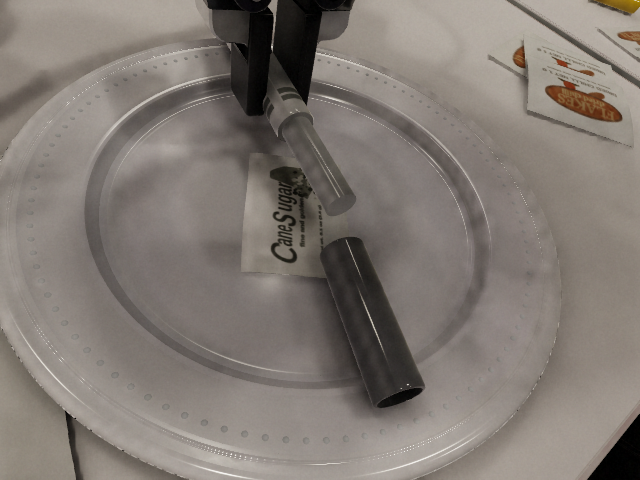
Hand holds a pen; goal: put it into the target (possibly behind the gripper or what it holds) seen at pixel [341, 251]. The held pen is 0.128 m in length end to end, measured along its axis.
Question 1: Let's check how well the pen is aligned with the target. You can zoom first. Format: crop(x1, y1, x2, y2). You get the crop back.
crop(280, 100, 460, 280)
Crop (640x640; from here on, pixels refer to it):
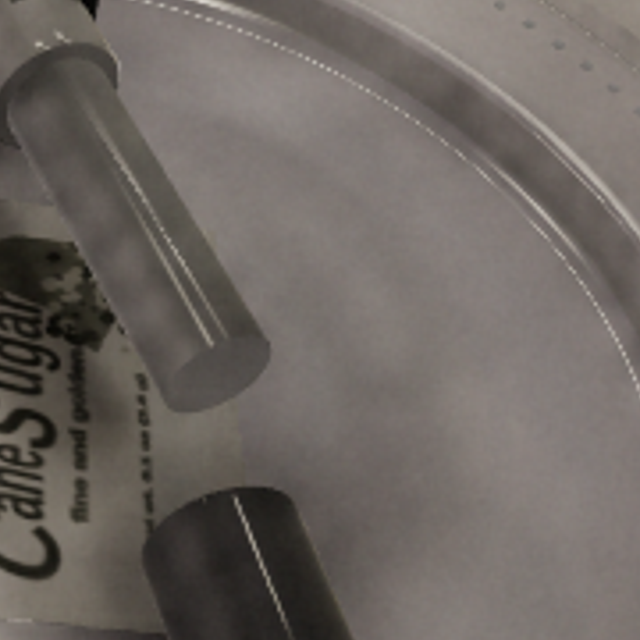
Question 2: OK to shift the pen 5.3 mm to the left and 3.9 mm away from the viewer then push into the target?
Not yet. Swing the pen's back end 6° to the right and 10° away from the viewer, pivoting on its leading end. Then make that move, and slide it straight in.
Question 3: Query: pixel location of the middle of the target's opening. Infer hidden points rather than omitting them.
(219, 538)
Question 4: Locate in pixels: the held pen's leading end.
(218, 375)
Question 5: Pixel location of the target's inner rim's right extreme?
(294, 507)
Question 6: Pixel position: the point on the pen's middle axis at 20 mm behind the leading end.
(124, 214)
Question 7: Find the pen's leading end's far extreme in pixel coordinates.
(226, 401)
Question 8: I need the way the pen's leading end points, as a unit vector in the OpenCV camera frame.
[0.43, 0.80, -0.42]
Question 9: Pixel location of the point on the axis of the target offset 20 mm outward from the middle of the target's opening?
(153, 371)
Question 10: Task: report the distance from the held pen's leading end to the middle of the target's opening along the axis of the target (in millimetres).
13.5
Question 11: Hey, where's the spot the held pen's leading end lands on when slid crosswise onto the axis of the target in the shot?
(173, 422)
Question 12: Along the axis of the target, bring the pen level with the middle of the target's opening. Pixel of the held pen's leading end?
(268, 492)
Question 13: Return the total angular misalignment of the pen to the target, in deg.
12
